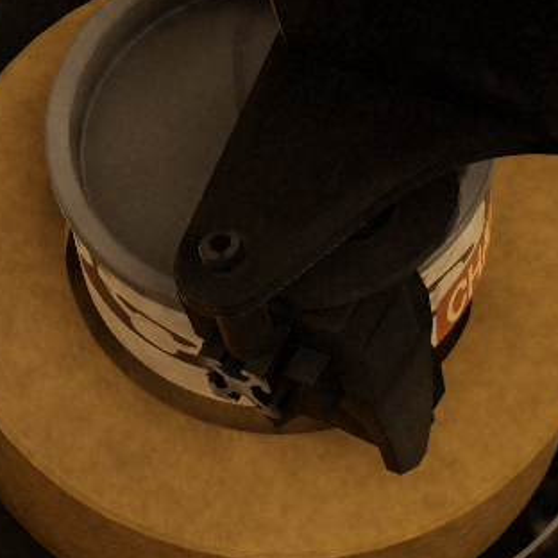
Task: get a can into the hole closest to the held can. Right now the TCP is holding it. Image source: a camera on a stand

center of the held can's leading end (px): x=283, y=223
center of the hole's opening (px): x=273, y=242
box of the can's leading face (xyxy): [80, 51, 490, 408]
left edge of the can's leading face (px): x=81, y=205
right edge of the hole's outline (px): x=480, y=274
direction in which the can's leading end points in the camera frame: [0.10, 0.47, 0.87]
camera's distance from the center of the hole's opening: 42.8 cm
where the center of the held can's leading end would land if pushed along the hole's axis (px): x=280, y=240
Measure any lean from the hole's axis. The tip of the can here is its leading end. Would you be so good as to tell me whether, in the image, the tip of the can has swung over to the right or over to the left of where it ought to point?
It has swung 8° over to the right.
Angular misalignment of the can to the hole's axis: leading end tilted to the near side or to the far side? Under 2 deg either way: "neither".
neither
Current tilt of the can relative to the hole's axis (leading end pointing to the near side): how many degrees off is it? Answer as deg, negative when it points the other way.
1
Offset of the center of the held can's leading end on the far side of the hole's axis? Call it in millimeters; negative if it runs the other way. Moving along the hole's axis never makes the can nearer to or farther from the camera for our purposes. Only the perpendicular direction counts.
0.4
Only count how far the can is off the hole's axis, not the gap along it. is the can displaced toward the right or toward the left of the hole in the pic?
toward the right
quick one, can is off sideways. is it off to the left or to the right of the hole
to the right
